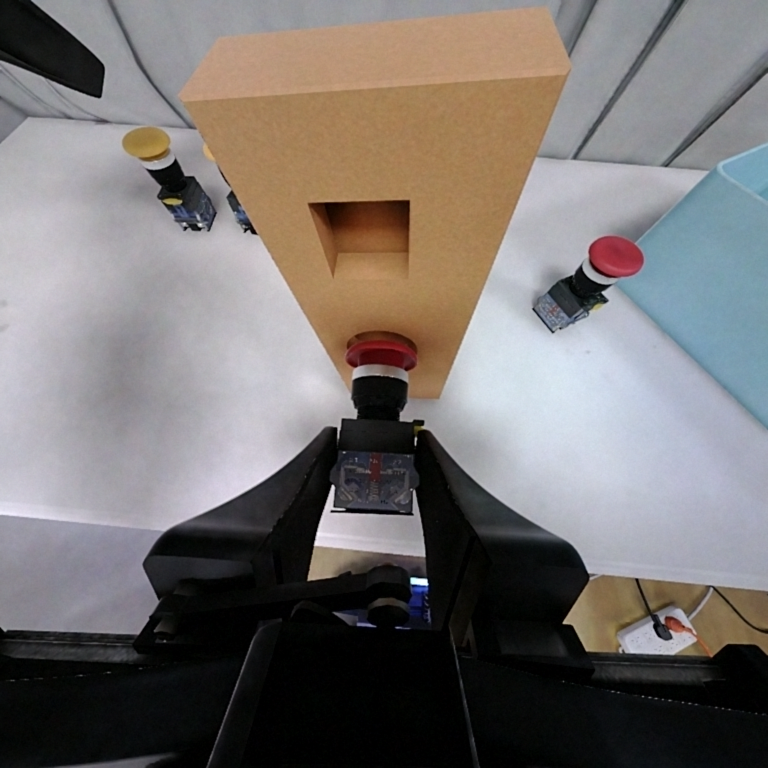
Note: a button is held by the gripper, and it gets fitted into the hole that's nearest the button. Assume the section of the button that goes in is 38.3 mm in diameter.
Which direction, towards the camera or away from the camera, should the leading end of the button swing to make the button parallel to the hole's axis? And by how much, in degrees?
Away, 5.4 degrees
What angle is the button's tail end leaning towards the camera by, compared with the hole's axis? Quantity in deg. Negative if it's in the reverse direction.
-5.4
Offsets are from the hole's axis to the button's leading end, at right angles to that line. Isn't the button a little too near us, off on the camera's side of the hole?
Yes
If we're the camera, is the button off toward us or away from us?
toward us
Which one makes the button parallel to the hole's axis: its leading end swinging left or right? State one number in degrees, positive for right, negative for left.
1.2
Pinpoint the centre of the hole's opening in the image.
[382, 350]
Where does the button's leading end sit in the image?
[381, 352]
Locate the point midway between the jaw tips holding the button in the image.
[376, 443]
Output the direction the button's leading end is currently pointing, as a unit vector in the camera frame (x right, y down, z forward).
[0.05, -0.96, 0.28]
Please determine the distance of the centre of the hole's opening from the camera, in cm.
14.4 cm
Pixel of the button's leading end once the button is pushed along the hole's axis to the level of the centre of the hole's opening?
[382, 345]
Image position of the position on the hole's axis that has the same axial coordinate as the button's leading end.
[381, 356]
